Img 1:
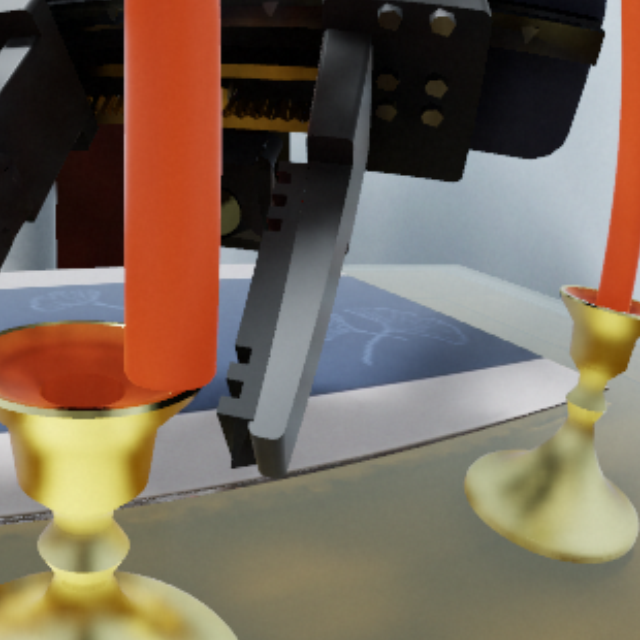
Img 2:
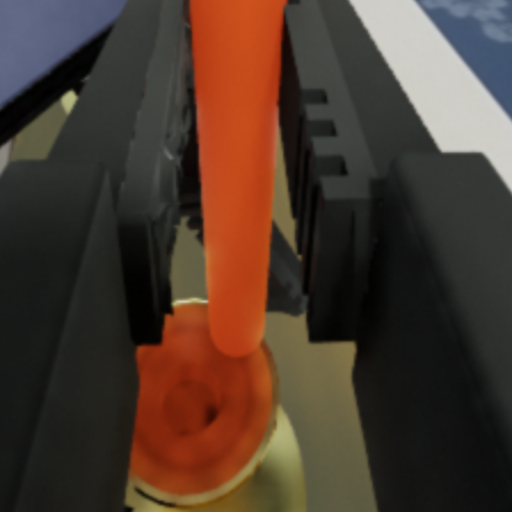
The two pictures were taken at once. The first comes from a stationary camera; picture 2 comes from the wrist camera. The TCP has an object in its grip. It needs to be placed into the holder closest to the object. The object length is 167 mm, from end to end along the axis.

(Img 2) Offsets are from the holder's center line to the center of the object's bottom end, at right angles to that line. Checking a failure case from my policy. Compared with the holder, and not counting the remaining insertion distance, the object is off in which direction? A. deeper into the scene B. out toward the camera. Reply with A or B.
A

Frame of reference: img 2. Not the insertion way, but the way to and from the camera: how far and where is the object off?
11.7 mm too far from the camera

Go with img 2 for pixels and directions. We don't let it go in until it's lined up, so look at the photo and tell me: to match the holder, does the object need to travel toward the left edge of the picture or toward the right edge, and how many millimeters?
Toward the left edge, 7.7 mm

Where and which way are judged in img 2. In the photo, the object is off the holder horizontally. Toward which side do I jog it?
The left side

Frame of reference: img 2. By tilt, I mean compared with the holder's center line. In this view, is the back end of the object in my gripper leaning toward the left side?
Yes

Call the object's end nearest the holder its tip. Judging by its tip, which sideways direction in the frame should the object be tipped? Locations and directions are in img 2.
Left

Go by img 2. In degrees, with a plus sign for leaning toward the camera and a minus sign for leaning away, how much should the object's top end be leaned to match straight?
-2°

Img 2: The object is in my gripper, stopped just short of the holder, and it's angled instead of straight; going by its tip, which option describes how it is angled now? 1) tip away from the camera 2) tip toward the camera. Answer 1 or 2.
1
